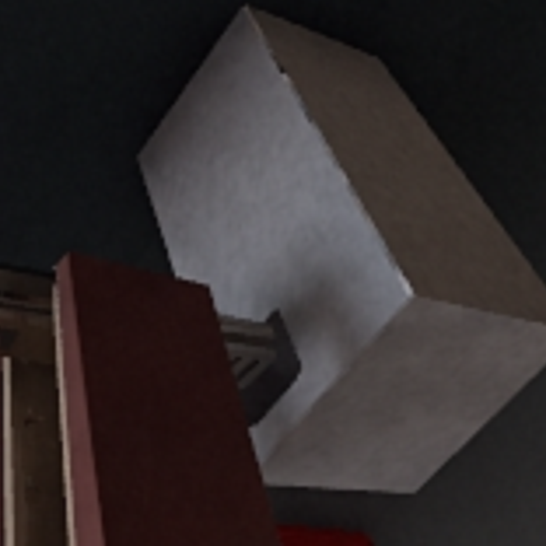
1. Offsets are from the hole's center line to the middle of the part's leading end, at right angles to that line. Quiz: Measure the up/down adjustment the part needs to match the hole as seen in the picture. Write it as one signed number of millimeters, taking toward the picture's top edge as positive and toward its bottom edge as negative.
-1.6 mm

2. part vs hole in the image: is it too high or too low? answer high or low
high

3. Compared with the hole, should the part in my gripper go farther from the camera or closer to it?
It should go farther from the camera.

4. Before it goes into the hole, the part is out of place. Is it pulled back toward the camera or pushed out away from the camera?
Pulled back

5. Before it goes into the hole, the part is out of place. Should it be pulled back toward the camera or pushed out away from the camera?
Pushed out
